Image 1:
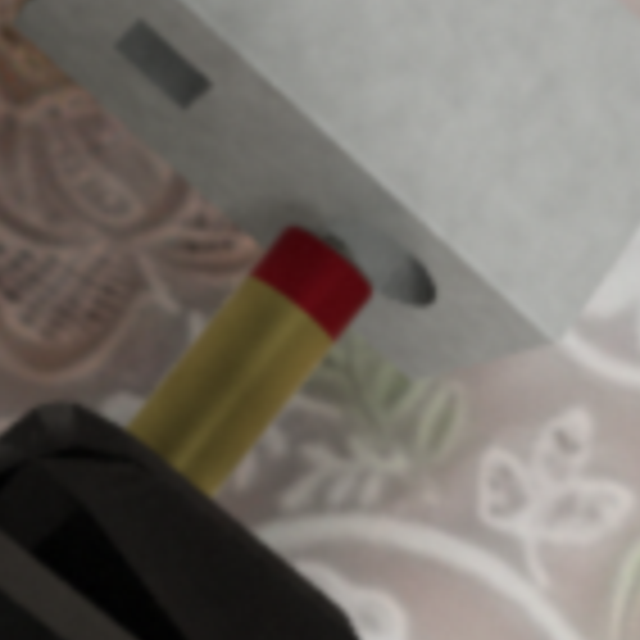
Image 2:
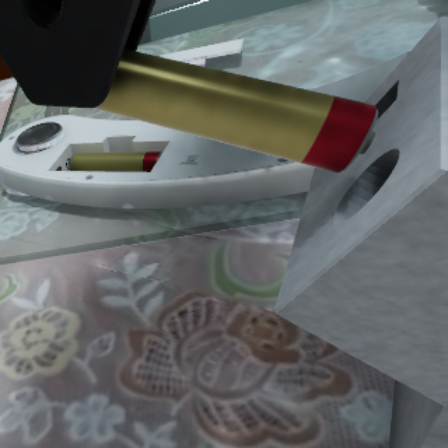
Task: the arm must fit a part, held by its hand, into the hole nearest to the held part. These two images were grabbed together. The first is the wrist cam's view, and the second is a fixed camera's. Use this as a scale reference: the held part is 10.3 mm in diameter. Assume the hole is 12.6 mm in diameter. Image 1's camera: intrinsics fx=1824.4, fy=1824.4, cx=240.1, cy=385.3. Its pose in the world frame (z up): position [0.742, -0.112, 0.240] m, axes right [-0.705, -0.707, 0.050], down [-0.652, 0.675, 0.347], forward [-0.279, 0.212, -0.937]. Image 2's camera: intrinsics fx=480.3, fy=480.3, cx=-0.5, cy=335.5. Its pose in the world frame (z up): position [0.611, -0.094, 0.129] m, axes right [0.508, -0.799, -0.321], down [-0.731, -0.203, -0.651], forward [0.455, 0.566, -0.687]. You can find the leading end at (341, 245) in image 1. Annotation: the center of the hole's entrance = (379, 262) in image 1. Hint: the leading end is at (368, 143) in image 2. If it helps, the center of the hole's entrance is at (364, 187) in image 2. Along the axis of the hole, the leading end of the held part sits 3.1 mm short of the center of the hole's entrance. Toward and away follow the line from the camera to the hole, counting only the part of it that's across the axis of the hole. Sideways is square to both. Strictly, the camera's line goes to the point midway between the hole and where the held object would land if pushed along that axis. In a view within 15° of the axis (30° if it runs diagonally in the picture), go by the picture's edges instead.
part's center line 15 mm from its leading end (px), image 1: (240, 372)
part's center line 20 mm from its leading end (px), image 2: (238, 111)
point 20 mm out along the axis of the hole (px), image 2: (248, 129)
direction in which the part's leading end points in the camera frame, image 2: [0.88, 0.38, -0.28]
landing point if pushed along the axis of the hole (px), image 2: (387, 152)
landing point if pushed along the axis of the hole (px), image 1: (359, 220)

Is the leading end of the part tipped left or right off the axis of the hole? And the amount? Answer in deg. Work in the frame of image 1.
1° right

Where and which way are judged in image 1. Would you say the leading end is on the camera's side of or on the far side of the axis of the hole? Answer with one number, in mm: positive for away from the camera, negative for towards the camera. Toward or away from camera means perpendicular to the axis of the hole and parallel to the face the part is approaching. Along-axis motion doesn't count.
-5

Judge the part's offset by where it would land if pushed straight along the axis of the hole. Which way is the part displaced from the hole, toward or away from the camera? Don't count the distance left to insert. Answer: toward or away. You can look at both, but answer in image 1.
toward

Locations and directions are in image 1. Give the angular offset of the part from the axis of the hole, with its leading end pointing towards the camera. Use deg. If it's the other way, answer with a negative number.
12
